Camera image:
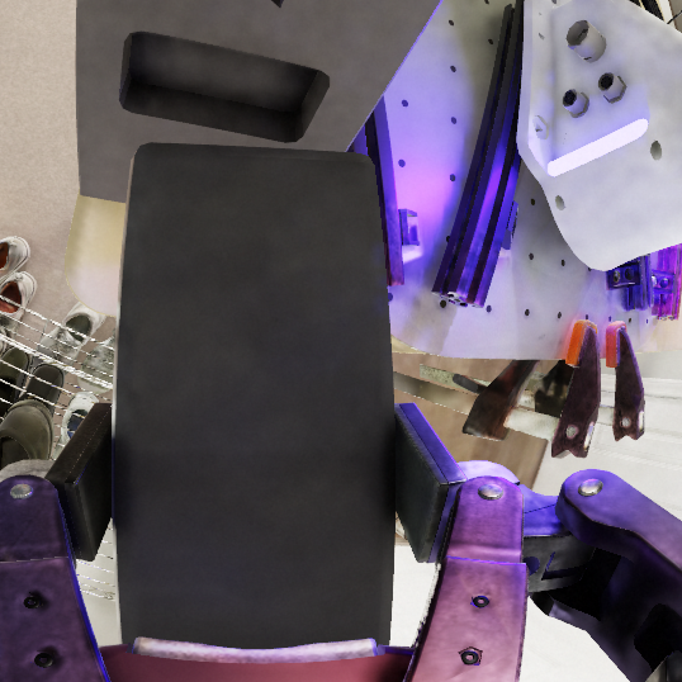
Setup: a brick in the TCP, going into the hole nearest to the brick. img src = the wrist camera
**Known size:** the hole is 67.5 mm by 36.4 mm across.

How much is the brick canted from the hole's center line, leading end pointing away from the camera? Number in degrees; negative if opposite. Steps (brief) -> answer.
If it were straight, the brick would be seen about 51° from end-on
It's seen about 63° from end-on
Its tail end leans 63 - 51 = 12° away from the camera, so its leading end points towards the camera
Answer: -12
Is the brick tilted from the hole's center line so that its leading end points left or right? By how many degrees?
2 deg left
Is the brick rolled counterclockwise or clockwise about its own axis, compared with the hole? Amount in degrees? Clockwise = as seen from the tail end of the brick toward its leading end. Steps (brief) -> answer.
Across its leading end, its midline runs from (143, 164) to (355, 174)
Matched to the hole, that would run from (142, 156) to (349, 180)
So it's rolled about 9° counterclockwise
Answer: 9 deg counterclockwise
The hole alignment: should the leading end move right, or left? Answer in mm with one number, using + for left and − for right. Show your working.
Leading end at (251, 168), hole at (220, 91)
Gap along the axis ≈ 32.6 mm
Pushed straight in, it lands at (254, 92)
Its miss has a component of 33.3 px right
Scale that way ≈ 3.01 px/mm
Offset = 33.3 / 3.01 = 11.1 mm
Answer: 11.1
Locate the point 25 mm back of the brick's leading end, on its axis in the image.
(251, 253)
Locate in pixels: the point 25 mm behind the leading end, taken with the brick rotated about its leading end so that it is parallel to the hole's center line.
(249, 245)
